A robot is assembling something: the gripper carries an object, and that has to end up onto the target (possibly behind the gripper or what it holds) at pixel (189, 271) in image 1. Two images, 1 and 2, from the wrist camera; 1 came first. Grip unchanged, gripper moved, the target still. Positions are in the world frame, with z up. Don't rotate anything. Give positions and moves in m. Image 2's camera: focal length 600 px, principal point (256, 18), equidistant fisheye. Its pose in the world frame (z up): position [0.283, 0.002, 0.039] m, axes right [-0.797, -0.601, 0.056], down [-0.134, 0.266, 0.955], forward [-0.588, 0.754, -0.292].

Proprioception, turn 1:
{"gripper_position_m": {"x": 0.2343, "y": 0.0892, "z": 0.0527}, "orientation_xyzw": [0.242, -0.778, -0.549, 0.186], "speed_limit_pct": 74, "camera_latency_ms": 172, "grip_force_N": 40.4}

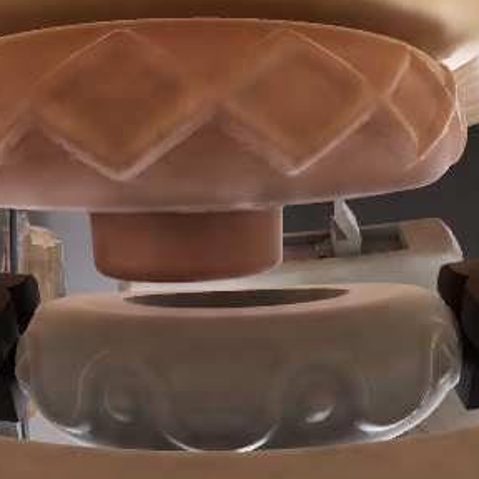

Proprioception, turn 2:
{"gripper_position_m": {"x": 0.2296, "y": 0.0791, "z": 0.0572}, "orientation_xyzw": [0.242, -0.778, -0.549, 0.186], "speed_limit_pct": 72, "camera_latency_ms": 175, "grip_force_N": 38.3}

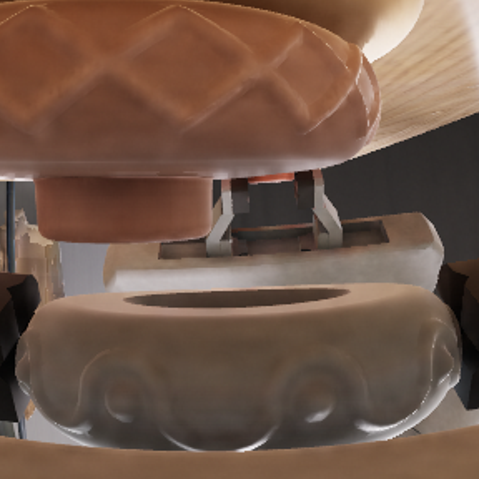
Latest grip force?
38.3 N
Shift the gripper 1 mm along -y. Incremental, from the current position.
{"x": 0.0000, "y": -0.0010, "z": 0.0000}
